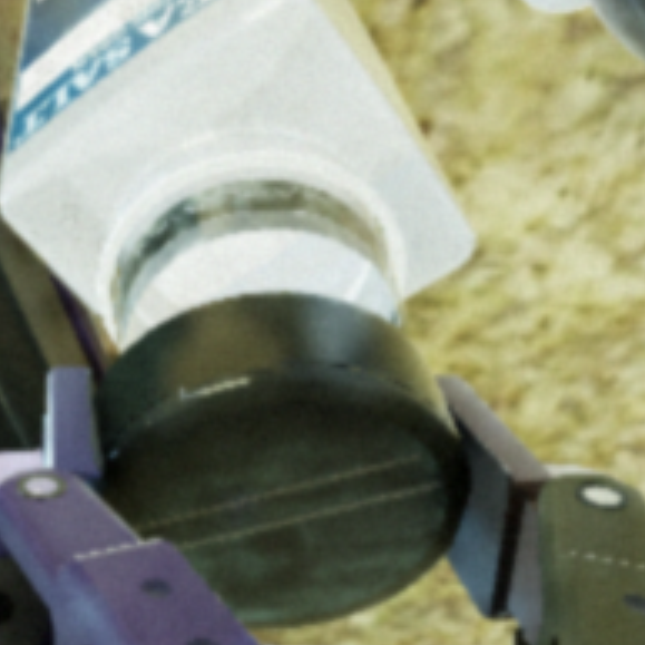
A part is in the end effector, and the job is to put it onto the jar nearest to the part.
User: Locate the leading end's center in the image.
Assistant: [259, 426]

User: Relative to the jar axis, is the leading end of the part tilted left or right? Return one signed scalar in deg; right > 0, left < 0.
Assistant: -1

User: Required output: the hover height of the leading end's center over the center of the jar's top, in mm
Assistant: 17.8 mm

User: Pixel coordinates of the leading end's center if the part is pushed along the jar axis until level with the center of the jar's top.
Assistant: [246, 355]

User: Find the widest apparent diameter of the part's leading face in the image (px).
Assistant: 351 px

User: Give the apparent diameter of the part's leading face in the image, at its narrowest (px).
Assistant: 247 px

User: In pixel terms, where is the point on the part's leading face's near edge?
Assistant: [233, 292]

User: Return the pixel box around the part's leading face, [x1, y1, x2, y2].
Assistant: [88, 289, 435, 539]

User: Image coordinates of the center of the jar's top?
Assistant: [260, 342]

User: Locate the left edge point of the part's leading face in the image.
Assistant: [92, 455]

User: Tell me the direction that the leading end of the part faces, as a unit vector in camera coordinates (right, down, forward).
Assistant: [0.02, -0.61, 0.80]

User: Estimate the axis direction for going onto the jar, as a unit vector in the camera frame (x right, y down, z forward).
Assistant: [0.03, -0.60, 0.80]

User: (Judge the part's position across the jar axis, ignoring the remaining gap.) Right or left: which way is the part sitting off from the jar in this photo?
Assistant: left

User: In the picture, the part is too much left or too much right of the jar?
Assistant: Too much left

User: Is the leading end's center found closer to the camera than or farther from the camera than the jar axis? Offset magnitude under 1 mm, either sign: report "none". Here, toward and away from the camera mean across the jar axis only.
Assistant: Farther

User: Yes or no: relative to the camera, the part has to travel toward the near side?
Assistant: Yes

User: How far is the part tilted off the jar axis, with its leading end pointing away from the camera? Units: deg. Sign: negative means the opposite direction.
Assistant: -1

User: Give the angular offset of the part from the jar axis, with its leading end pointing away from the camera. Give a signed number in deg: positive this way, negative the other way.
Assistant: -1

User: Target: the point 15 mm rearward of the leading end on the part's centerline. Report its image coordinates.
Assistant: [273, 498]
